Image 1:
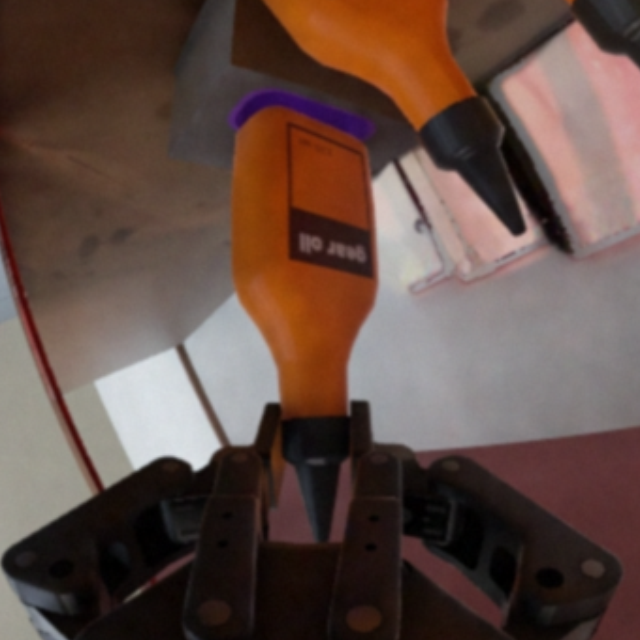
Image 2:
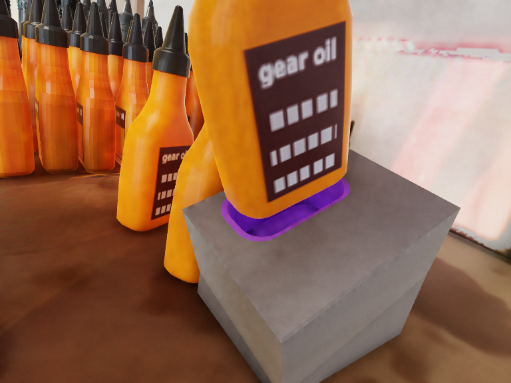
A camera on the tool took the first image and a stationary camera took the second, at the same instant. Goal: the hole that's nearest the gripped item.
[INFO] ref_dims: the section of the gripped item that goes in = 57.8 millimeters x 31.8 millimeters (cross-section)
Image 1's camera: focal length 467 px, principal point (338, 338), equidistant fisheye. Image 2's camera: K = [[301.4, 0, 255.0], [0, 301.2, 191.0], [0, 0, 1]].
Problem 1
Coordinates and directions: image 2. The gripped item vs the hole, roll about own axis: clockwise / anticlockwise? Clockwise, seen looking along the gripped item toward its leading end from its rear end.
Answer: clockwise
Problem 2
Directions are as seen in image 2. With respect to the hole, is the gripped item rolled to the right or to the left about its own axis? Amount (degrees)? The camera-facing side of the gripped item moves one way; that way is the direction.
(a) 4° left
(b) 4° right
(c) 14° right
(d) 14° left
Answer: a
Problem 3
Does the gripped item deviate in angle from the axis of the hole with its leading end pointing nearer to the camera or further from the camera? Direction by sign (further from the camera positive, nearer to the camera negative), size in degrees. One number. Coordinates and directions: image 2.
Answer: -1
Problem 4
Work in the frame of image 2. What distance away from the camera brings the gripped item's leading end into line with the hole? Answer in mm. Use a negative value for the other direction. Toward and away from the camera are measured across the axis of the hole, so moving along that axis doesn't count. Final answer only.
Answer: 0.4
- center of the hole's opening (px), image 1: (303, 124)
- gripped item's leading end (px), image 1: (303, 137)
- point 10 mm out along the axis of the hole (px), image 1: (304, 143)
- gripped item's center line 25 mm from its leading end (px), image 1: (304, 186)
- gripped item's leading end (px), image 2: (287, 186)
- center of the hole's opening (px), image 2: (286, 196)
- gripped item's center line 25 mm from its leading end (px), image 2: (282, 138)
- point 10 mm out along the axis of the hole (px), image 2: (287, 180)
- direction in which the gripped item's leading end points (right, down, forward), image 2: [0.14, 0.78, 0.60]
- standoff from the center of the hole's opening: 6.8 mm
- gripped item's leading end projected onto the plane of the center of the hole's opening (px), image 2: (287, 196)
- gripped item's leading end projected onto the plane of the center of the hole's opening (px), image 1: (302, 124)
